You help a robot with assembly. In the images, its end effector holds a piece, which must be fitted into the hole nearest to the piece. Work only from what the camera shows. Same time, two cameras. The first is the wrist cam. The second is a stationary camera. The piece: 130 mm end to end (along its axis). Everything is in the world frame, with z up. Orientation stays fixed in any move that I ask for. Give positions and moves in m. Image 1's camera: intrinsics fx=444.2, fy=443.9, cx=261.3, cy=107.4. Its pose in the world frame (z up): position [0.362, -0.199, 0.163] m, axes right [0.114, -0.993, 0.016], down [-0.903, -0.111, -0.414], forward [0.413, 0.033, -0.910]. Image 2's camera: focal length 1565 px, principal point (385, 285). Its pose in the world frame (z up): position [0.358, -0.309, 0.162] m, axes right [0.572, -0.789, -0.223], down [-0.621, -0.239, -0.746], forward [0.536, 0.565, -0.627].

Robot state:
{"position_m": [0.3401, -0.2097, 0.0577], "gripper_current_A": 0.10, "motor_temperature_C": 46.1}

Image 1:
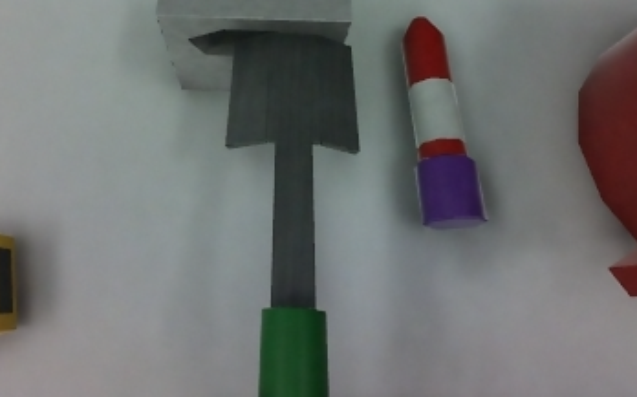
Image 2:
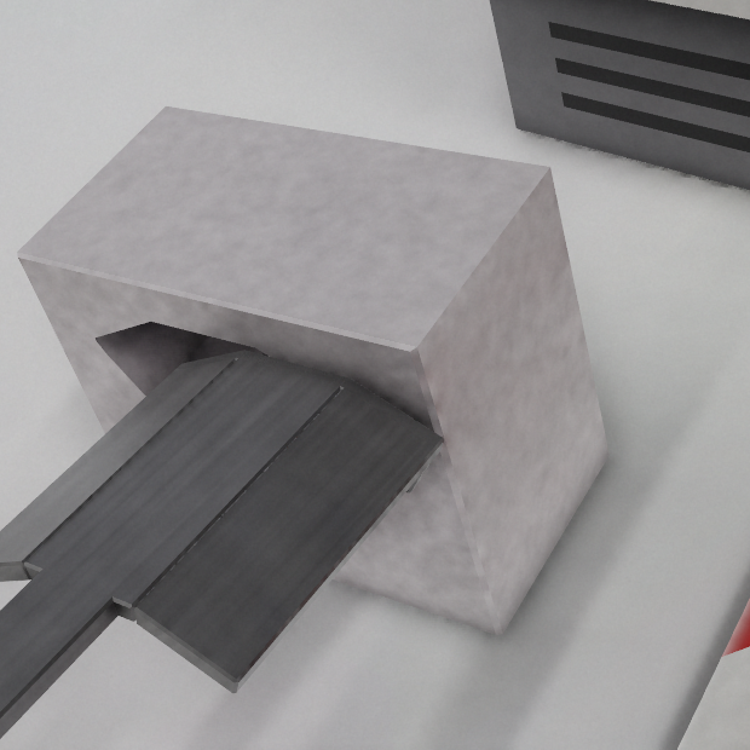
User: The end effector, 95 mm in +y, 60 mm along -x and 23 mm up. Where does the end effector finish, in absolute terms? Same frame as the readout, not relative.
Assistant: [0.2801, -0.1147, 0.0807]

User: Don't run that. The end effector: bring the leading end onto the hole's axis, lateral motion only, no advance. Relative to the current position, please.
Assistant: [-0.0012, 0.0143, -0.0012]

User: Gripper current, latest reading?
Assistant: 0.10 A
